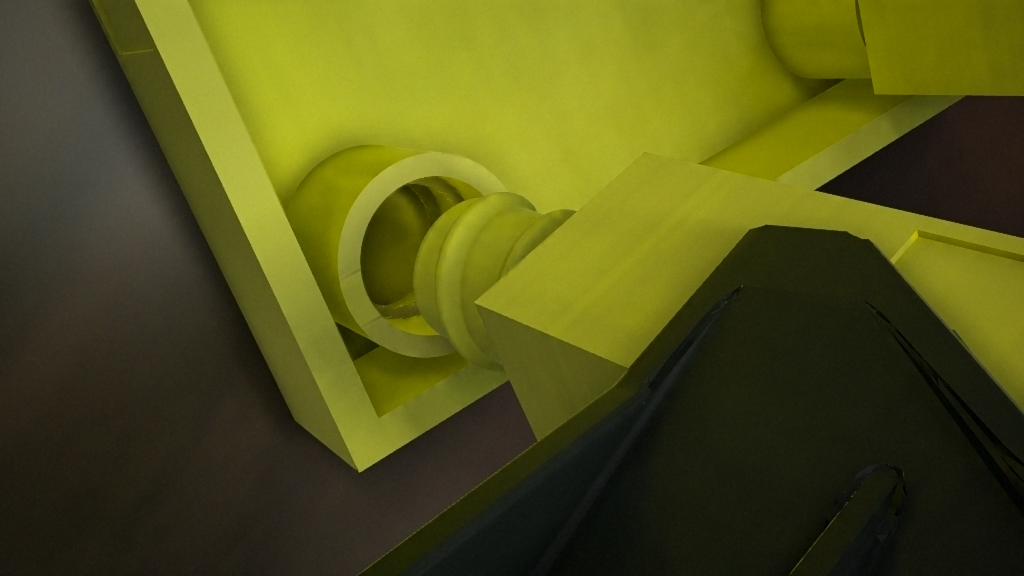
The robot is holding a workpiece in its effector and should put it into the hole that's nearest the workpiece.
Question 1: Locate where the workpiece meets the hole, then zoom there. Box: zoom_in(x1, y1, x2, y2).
zoom_in(170, 0, 730, 560)
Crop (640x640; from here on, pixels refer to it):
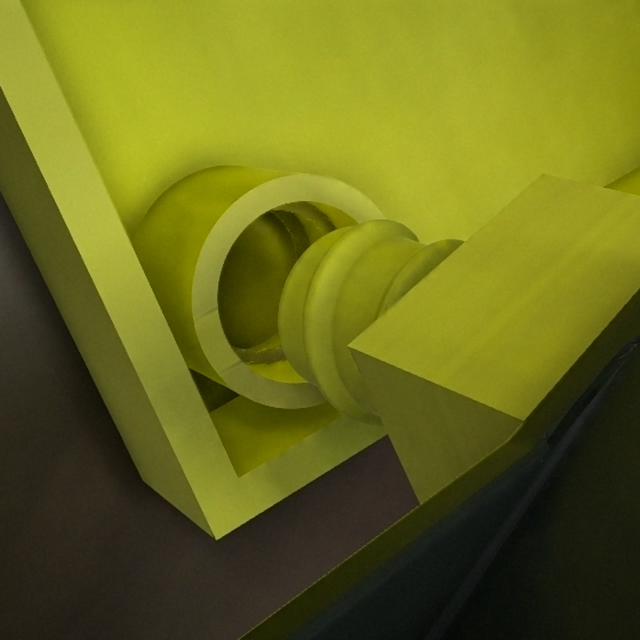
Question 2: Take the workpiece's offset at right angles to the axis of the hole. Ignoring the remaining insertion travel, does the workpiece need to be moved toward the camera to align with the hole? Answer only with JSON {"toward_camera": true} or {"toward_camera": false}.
{"toward_camera": false}
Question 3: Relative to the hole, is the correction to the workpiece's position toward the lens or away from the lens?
Away from the lens
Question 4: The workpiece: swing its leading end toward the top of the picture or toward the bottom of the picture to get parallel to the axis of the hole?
down
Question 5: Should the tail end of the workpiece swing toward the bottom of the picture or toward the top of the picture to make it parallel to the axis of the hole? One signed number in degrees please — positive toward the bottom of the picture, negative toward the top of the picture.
-2.7
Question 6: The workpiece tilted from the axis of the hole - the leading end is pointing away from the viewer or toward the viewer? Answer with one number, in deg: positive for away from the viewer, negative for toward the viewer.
-13.3
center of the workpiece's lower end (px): (343, 306)
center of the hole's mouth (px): (303, 293)
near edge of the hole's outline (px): (221, 267)
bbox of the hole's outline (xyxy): [218, 202, 382, 383]
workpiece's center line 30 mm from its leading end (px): (523, 376)
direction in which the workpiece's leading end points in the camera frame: [-0.66, -0.26, 0.71]
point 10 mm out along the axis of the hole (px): (337, 303)
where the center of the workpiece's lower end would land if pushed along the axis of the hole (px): (285, 288)
